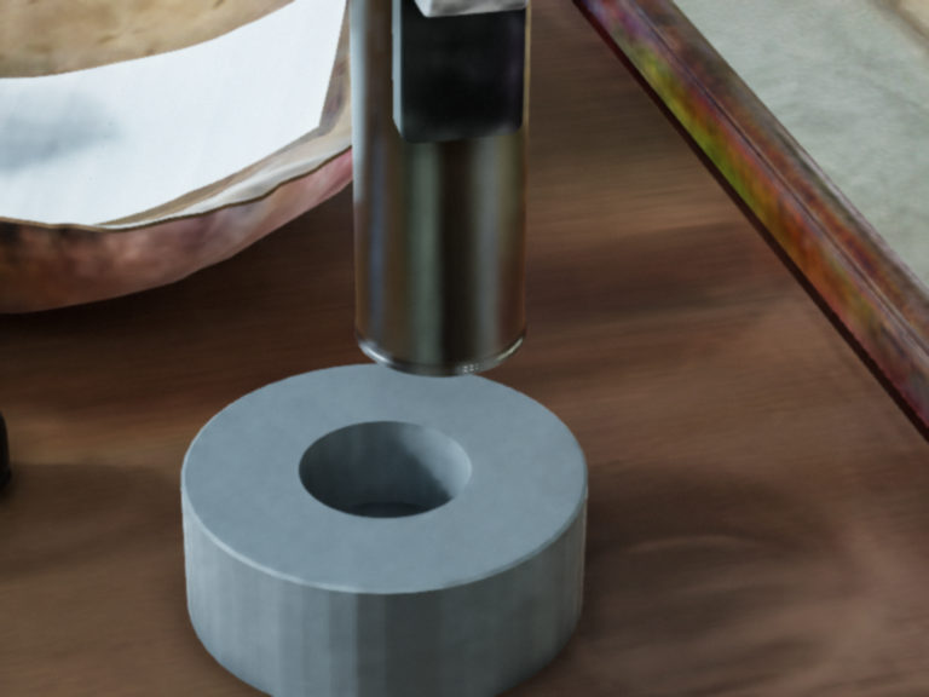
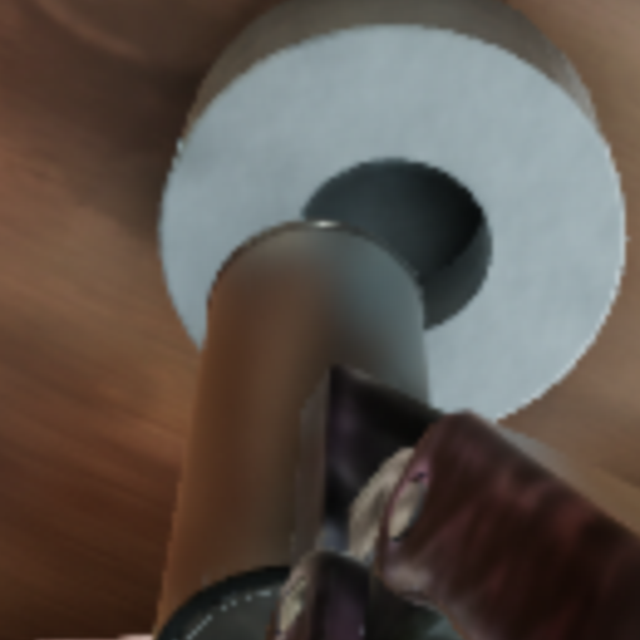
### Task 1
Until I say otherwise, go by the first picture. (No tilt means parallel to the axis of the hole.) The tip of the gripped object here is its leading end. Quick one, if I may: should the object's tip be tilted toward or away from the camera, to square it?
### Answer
Toward

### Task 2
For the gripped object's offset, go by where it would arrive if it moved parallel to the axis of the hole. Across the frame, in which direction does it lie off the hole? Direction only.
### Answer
right

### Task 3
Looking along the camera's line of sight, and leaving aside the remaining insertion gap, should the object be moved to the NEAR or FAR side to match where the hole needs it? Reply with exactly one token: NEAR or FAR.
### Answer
NEAR

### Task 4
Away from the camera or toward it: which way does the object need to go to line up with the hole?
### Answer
toward
